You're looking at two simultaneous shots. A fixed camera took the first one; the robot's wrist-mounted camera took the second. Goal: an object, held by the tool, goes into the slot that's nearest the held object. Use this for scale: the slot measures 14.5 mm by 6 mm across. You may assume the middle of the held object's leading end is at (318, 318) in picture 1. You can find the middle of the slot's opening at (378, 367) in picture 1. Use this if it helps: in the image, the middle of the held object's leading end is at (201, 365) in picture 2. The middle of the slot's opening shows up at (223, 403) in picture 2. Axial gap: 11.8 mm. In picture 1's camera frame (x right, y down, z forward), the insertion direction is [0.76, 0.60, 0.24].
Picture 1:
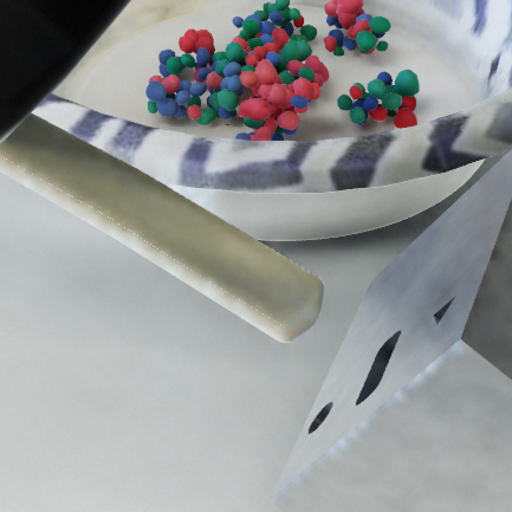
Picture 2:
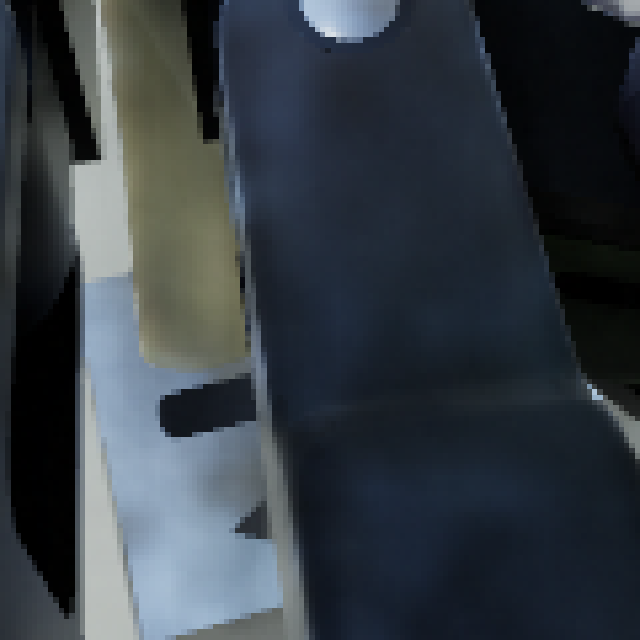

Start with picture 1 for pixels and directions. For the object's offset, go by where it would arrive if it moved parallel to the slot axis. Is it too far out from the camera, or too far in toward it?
Too far in toward the camera, 3.5 mm.

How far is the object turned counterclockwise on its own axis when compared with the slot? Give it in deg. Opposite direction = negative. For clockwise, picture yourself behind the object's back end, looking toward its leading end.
-11

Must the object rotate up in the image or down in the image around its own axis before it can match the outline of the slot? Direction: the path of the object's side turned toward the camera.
up

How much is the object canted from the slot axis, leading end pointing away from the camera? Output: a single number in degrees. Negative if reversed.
-7

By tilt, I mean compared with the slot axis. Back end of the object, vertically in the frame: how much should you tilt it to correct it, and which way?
6°, up

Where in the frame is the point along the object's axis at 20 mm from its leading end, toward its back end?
(192, 242)

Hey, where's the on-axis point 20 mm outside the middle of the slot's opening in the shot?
(268, 281)

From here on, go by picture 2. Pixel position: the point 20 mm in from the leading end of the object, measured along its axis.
(187, 217)

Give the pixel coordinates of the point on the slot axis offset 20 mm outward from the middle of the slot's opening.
(216, 293)

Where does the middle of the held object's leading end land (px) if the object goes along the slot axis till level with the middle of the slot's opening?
(206, 427)

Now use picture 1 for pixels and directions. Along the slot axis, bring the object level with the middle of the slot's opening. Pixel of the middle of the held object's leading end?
(383, 369)

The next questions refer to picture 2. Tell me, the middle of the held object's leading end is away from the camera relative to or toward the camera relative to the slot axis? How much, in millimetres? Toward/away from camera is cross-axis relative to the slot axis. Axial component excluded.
toward, 2.8 mm

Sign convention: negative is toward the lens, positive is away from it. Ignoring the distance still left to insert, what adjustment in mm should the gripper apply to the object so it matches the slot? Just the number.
2.8
